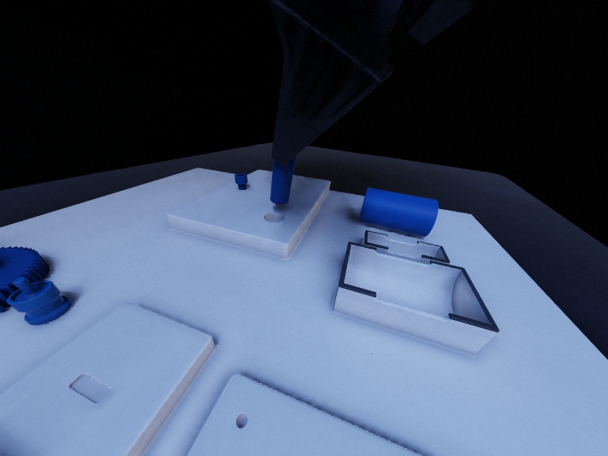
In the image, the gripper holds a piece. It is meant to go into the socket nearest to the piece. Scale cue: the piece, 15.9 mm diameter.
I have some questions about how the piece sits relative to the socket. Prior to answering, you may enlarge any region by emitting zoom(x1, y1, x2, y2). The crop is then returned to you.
zoom(230, 150, 330, 250)
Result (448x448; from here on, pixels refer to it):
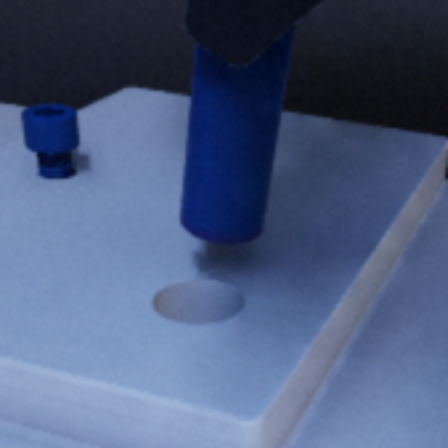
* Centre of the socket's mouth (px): [198, 300]
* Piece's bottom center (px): [221, 225]
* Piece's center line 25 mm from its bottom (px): [237, 96]
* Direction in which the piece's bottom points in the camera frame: [-0.18, 0.80, 0.57]
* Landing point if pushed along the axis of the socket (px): [222, 275]
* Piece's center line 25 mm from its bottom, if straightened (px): [220, 91]
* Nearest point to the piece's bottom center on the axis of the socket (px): [197, 248]

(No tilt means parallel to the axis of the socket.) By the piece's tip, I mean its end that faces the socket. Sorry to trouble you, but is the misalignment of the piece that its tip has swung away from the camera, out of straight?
Yes

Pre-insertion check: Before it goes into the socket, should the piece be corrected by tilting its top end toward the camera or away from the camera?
Its top end should be tilted 4° away from the camera.

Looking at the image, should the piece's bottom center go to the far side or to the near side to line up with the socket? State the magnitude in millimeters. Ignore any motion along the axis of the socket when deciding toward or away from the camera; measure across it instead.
Near side, 9.9 mm

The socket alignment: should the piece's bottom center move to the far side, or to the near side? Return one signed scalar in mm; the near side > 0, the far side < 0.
+9.9

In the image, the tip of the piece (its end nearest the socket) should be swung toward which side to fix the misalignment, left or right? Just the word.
right
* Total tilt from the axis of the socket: 8 degrees
